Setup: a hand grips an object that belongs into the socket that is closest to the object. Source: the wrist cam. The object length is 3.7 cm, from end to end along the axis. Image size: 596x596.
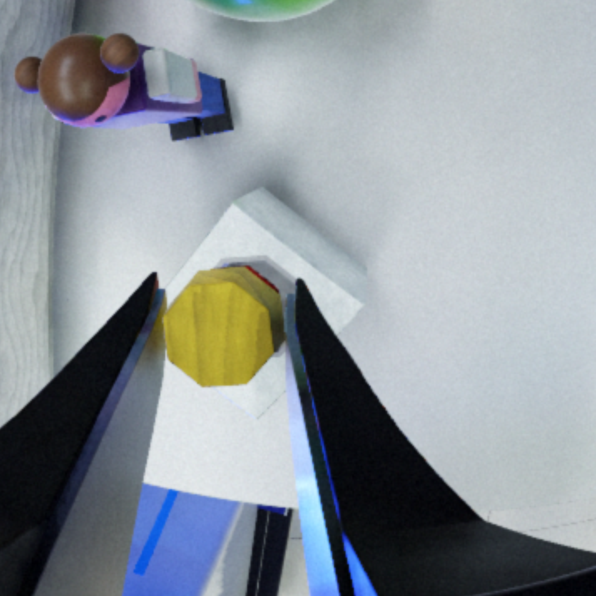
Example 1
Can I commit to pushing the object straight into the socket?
No. Swing the object's rear end 9° left and 12° down in the image, pivoting on its leading end. Move the object 6.4 mm down in the image. Then push it straight in.
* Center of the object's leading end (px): (235, 310)
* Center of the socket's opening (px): (250, 308)
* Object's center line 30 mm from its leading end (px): (222, 329)
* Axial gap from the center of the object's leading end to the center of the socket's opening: 20.6 mm
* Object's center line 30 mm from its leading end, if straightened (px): (195, 359)
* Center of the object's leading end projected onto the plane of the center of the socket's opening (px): (254, 287)
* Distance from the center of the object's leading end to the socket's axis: 6.5 mm
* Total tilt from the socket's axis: 15°
